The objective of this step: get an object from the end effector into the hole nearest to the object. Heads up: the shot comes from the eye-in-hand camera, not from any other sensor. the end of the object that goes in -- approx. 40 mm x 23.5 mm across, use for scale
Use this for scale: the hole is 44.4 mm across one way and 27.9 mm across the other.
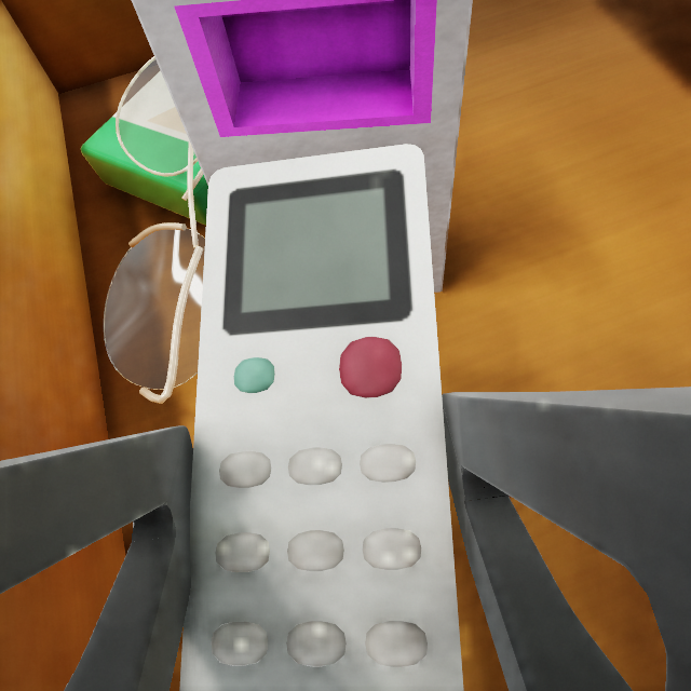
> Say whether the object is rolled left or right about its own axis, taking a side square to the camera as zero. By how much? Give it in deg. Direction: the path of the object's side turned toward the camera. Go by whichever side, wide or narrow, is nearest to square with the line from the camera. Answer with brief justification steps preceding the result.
Across its leading end, its midline runs from [233, 203] to [423, 180]
Square to the camera, that would run from [228, 193] to [422, 191]
So it's rolled about 11° left
Final answer: 11° left

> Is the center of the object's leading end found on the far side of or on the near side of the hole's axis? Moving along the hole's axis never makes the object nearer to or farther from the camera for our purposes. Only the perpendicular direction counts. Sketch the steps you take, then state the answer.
Leading end at [325, 192], hole at [314, 70]
Gap along the axis ≈ 32.8 mm
Pushed straight in, it lands at [329, 85]
Its miss has a component of 14.8 px to the far side
Scale that way ≈ 3.92 px/mm
Offset = 14.8 / 3.92 = 3.8 mm
Final answer: far side

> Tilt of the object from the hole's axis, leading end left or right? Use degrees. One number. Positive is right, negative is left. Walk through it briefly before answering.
Leading end at [325, 192]
50 mm back along its center line: [329, 439]
If it were straight, that would be at [318, 426]
The difference has a component of 12.7 px right
At about 5.99 px/mm, that's 12.7 / 5.99 = 2.1 mm
Its tail end leans asin(2.1 / 50) = 2° that way, so its leading end points left
Final answer: -2

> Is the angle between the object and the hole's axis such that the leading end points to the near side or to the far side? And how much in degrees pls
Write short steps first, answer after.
Leading end at [325, 192]
50 mm back along its center line: [329, 439]
If it were straight, that would be at [318, 426]
The difference has a component of 17.0 px to the far side
At about 2.07 px/mm, that's 17.0 / 2.07 = 8.2 mm
Its tail end leans asin(8.2 / 50) = 9° that way, so its leading end points to the near side
Final answer: 9° to the near side

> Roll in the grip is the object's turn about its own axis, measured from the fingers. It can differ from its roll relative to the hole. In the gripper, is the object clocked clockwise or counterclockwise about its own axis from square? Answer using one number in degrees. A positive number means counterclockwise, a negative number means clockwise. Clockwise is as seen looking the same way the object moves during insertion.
6

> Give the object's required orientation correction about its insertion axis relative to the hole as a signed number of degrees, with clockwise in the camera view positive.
5°

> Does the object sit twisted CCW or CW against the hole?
It sits twisted 5° CCW.

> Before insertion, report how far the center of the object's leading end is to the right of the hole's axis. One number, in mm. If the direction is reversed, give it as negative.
3.4

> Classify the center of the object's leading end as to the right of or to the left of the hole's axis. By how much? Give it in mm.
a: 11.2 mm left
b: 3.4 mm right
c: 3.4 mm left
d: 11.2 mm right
b
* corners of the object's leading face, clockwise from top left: [211, 169], [420, 142], [425, 212], [251, 232]
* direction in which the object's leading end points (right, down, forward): [-0.02, -0.95, 0.33]
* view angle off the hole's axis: 36°
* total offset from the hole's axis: 5.1 mm
